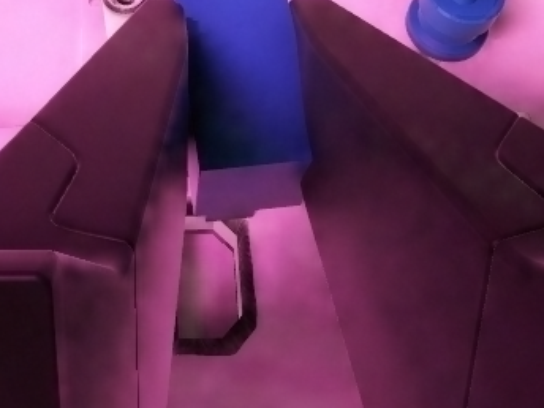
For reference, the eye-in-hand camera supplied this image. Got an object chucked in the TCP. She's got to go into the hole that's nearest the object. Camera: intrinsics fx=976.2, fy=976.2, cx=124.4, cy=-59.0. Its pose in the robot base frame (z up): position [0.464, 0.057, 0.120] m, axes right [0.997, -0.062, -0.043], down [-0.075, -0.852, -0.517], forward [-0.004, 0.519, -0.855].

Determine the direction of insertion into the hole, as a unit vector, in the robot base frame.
[0.00, 0.00, -1.00]
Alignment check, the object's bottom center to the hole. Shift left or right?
Left
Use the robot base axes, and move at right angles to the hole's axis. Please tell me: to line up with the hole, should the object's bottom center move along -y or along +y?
-y
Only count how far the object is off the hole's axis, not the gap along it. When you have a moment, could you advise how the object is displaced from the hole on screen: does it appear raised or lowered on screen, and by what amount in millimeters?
Raised, 7 mm
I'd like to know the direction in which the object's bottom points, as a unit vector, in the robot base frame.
[-0.02, 0.00, -1.00]
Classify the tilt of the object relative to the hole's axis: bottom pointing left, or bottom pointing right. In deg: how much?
Left, 1°
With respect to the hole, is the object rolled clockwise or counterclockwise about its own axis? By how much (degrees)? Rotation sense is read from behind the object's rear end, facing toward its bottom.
Counterclockwise, 5°
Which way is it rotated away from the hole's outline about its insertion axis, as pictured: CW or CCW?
CCW
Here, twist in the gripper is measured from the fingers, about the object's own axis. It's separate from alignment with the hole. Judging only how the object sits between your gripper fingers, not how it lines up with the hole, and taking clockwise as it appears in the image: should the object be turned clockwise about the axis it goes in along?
Yes
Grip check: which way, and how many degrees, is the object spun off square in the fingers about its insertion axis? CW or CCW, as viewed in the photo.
CCW 6°
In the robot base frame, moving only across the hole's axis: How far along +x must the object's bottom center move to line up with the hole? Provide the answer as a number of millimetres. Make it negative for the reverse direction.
-2
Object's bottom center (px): [227, 153]
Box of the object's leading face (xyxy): [187, 90, 266, 221]
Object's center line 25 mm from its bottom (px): [242, 72]
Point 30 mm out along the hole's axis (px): [214, 220]
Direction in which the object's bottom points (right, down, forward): [0.03, 0.52, 0.85]
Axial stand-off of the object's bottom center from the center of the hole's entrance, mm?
Can't tell exactly when looking along the axis: probably 26 to 43 mm. A look from the side would settle it.
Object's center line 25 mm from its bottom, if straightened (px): [238, 73]
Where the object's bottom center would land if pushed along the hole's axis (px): [217, 225]
